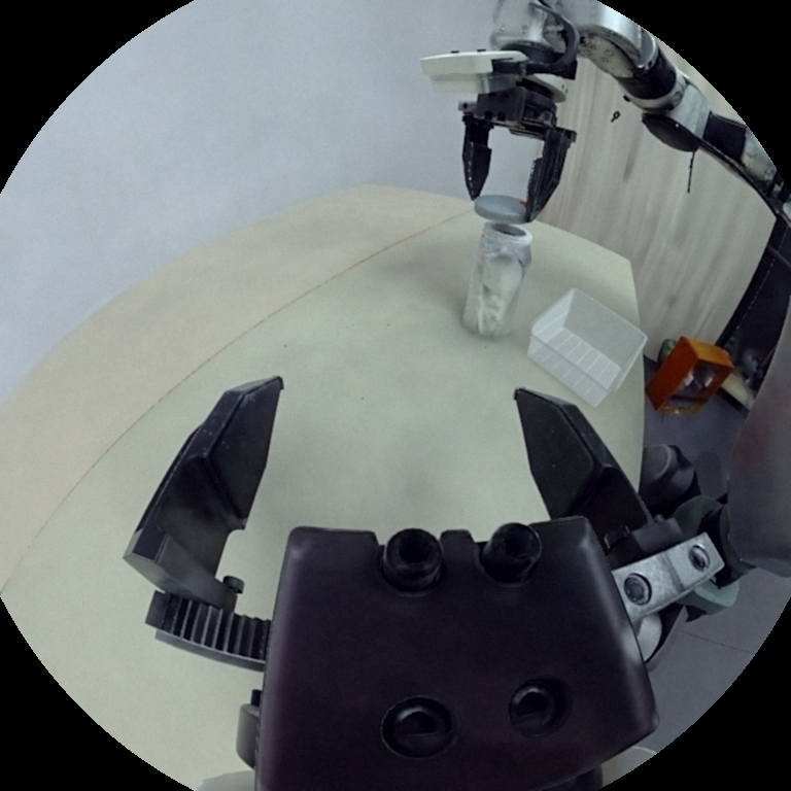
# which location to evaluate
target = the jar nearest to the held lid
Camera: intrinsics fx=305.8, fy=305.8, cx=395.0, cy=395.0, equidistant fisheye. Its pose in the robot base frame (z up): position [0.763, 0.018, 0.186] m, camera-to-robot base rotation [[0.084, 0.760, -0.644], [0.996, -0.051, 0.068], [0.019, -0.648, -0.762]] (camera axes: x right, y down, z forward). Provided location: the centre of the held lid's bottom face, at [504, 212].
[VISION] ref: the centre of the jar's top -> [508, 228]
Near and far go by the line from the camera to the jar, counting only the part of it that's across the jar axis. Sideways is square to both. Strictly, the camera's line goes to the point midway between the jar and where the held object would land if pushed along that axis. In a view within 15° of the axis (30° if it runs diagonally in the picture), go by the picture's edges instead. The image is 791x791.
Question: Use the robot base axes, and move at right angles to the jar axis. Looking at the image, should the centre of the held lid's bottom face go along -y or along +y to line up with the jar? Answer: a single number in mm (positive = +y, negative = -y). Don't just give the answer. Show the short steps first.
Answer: Move right ≈ 6.1 mm, along [0.43, 0.90, 0.00]
Move to the far side ≈ 9.6 mm, along [-0.90, 0.43, 0.00]
y: 6.1 × 0.9 + 9.6 × 0.43 = 9.6 mm
=> 9.6
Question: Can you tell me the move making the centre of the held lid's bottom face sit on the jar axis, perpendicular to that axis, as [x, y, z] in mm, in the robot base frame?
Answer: [-6.0, 9.6, 0.0]
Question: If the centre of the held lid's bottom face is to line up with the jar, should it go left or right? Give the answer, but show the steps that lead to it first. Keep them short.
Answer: Bottom at [504, 212], jar at [508, 228]
Gap along the axis ≈ 16.2 mm
Pushed straight on, it lands at [500, 230]
Its miss has a component of 7.1 px left
Scale that way ≈ 1.15 px/mm
Offset = 7.1 / 1.15 = 6.2 mm
=> right
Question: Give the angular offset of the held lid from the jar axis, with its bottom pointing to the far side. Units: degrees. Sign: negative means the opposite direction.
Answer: 8
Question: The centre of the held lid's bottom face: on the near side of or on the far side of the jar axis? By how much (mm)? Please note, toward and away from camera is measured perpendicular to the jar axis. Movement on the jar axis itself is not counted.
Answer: Can't tell exactly from this view: somewhere between 13.0 mm to the near side and 2.0 mm to the far side. I'd look again from closer, or from another side.
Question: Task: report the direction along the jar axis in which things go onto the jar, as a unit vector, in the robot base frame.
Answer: [0.00, 0.00, -1.00]
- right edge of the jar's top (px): [532, 235]
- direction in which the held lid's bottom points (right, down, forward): [0.10, 0.57, 0.82]
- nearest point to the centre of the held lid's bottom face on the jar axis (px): [511, 212]
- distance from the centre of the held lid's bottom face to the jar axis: 11.4 mm
